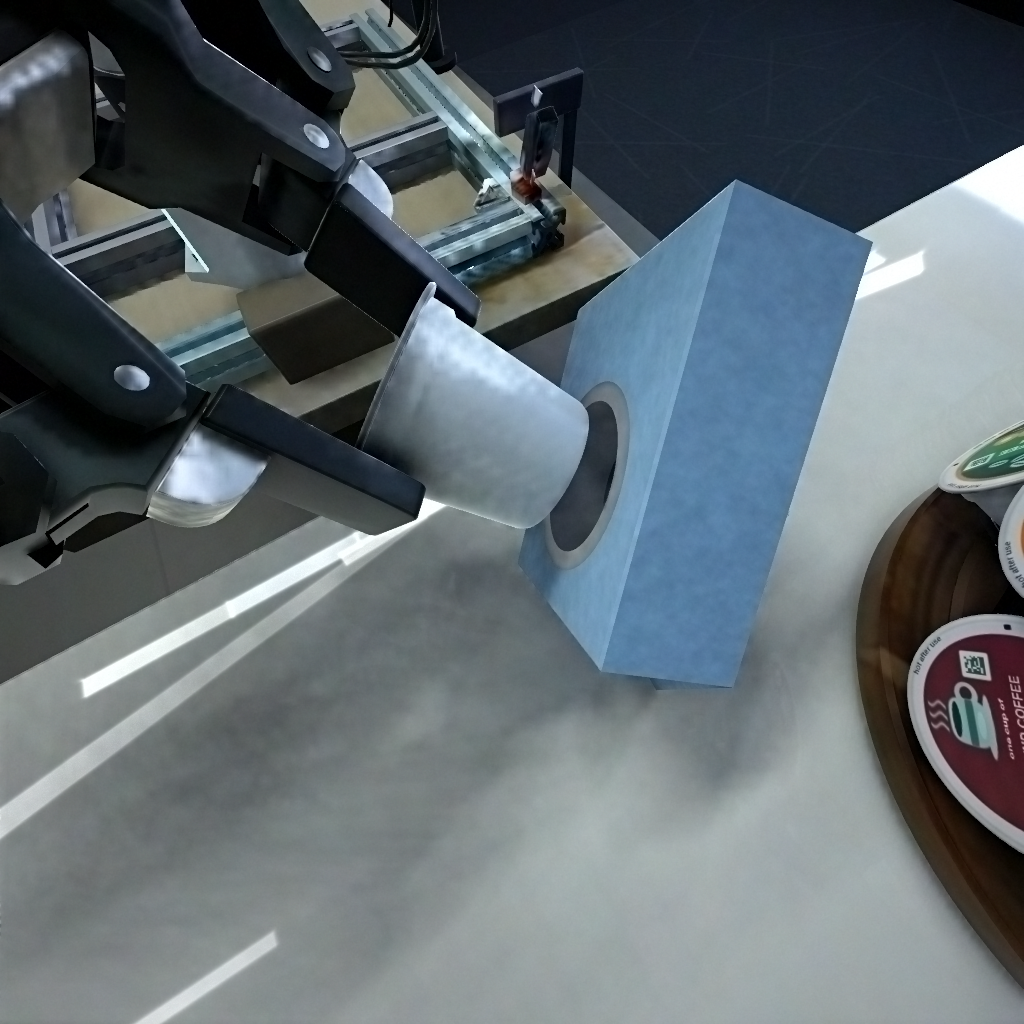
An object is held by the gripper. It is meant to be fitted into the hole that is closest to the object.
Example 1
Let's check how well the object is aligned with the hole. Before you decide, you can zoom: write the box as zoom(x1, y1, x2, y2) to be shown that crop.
zoom(240, 200, 690, 650)
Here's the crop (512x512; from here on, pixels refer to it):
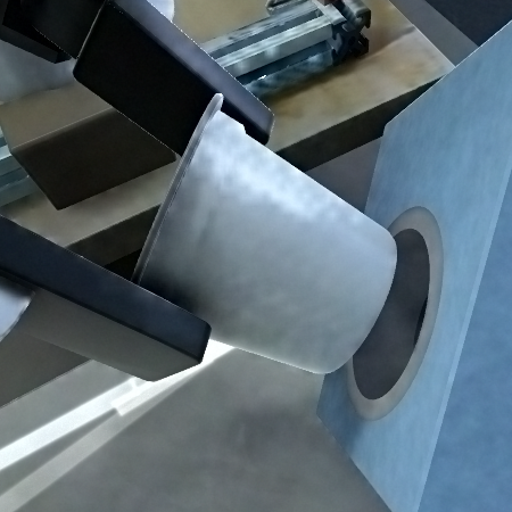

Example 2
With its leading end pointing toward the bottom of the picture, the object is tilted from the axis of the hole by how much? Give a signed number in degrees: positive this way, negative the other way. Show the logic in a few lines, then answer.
Leading end at (352, 304)
30 mm back along its center line: (233, 245)
If it were straight, that would be at (223, 273)
The difference has a component of 29.2 px toward the top of the picture
At about 4.71 px/mm, that's 29.2 / 4.71 = 6.2 mm
Its tail end leans asin(6.2 / 30) = 12° that way, so its leading end points toward the bottom of the picture
Final answer: 12

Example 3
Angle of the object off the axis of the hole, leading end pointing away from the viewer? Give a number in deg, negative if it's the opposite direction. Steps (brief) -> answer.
If it were straight, the object would be seen about 73° from end-on
It's seen about 70° from end-on
Its tail end leans 73 - 70 = 3° toward the viewer, so its leading end points away from the viewer
Final answer: 3

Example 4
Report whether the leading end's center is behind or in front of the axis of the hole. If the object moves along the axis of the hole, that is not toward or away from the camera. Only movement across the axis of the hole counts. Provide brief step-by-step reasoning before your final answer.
Leading end at (352, 304), hole at (385, 314)
Gap along the axis ≈ 7.1 mm
Pushed straight in, it lands at (380, 311)
Its miss has a component of 5.0 px away from the viewer
Scale that way ≈ 1.55 px/mm
Offset = 5.0 / 1.55 = 3.2 mm
Final answer: Behind
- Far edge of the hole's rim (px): (358, 308)
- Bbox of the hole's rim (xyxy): [352, 229, 429, 399]
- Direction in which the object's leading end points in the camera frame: [0.87, 0.38, 0.30]
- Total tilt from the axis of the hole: 12°
